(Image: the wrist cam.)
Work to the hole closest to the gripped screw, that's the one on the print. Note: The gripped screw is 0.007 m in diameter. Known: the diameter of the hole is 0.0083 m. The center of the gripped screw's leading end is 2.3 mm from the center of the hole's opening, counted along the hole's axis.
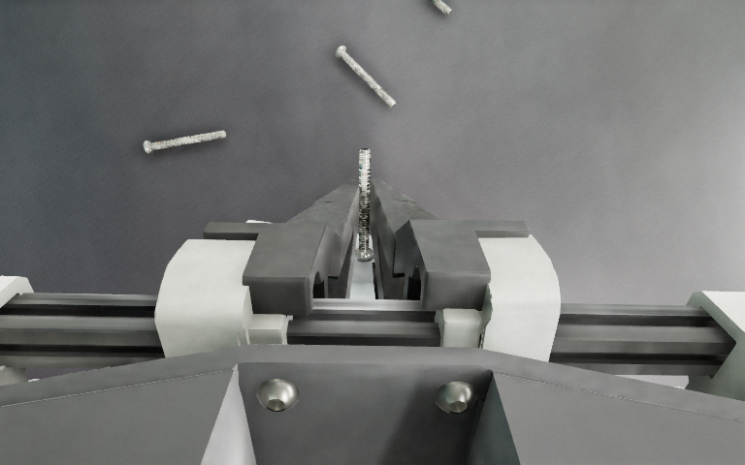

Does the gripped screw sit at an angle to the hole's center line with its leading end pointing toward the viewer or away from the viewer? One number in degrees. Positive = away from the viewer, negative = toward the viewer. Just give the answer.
-1

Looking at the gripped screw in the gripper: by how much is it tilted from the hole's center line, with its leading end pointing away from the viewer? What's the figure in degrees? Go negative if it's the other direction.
-1

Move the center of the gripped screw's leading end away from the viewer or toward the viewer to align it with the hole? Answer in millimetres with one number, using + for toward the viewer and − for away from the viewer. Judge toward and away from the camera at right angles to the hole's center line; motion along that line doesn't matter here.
-4.0
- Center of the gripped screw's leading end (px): [363, 256]
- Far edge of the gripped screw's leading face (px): [363, 252]
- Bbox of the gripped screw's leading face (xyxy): [354, 252, 372, 261]
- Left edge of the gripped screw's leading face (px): [354, 256]
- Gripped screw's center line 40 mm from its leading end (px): [365, 156]
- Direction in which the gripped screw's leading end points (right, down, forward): [-0.02, 0.89, 0.46]
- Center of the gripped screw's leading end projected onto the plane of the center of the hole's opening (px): [363, 261]
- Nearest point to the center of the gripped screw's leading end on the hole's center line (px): [363, 251]
